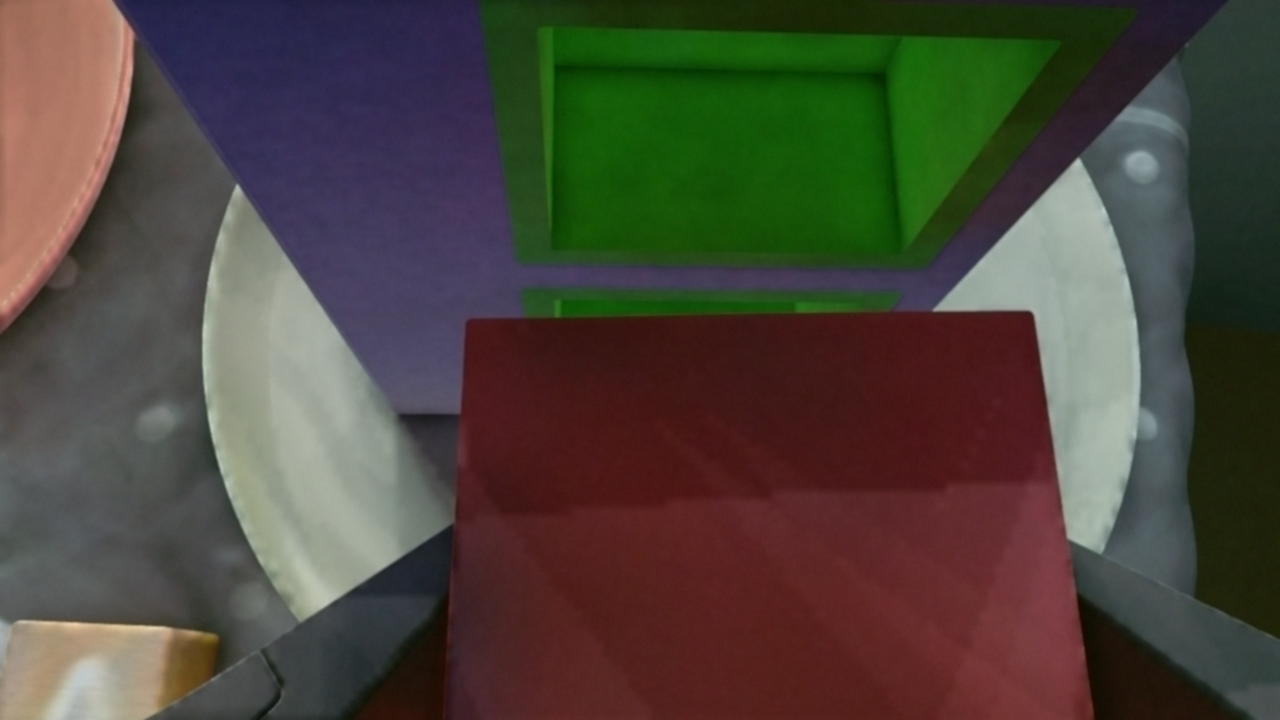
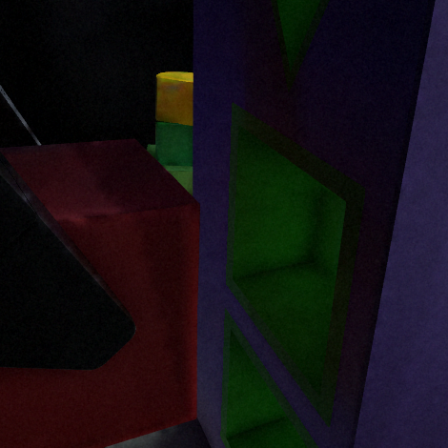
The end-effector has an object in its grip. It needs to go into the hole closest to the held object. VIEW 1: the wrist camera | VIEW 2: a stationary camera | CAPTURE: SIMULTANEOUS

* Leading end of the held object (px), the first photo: (731, 398)
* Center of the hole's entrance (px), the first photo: (758, 165)
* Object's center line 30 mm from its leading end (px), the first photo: (741, 684)
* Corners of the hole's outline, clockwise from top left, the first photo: (536, 26), (1064, 40), (902, 254), (550, 250)
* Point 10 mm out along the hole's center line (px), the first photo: (762, 242)
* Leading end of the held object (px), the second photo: (163, 263)
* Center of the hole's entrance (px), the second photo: (276, 249)
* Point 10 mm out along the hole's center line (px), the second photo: (240, 257)
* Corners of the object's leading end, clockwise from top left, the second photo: (136, 137), (201, 202), (198, 419), (140, 301)
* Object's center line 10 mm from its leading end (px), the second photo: (122, 271)
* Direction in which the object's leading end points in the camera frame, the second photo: [0.91, -0.10, 0.40]
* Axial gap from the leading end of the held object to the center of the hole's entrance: 28.6 mm
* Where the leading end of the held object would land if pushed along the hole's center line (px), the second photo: (268, 241)
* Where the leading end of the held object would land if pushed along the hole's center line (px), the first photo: (721, 164)
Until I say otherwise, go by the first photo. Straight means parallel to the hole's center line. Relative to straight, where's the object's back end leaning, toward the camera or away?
It's leaning toward the camera.
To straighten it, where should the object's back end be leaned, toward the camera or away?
It should be leaned away from the camera.
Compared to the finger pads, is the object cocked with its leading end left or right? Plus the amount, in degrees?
Left, 0.3 degrees
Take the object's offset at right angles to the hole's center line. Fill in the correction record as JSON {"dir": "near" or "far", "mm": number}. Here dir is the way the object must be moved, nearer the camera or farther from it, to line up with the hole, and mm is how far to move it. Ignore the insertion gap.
{"dir": "far", "mm": 0.7}
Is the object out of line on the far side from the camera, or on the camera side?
On the camera side, 0.7 mm.
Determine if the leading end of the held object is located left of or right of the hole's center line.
Left
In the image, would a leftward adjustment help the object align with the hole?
No
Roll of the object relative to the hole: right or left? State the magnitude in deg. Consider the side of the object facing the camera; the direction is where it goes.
Left, 4.7 degrees
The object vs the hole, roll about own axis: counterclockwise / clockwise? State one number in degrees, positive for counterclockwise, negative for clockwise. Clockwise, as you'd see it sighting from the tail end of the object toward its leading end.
4.7
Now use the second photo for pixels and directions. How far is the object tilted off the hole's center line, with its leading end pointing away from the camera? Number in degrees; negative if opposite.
0.8
